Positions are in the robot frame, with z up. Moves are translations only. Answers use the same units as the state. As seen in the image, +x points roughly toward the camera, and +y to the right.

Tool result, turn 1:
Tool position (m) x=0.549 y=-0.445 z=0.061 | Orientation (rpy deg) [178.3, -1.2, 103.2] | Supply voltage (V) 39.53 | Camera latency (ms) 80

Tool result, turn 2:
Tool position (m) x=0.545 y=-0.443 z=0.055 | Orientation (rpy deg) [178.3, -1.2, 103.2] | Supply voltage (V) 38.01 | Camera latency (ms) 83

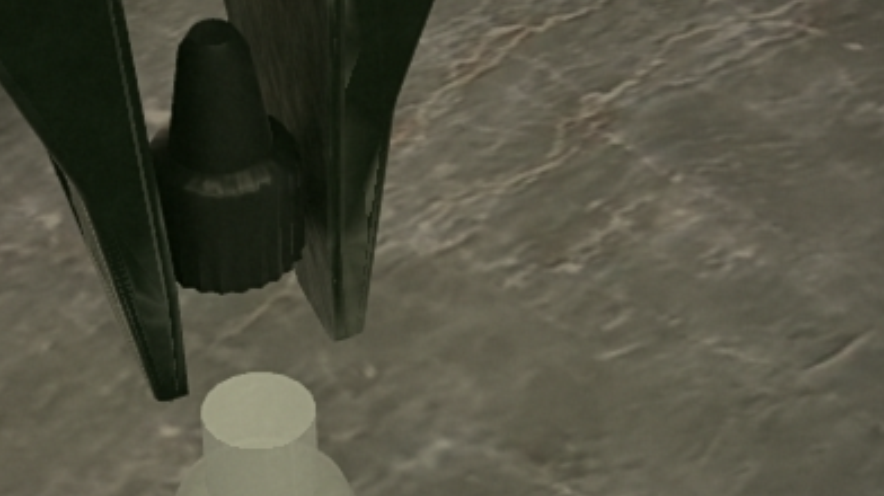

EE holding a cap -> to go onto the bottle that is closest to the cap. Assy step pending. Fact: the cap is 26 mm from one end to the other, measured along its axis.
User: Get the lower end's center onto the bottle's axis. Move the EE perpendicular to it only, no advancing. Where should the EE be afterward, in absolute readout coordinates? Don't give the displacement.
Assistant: x=0.545 y=-0.441 z=0.055
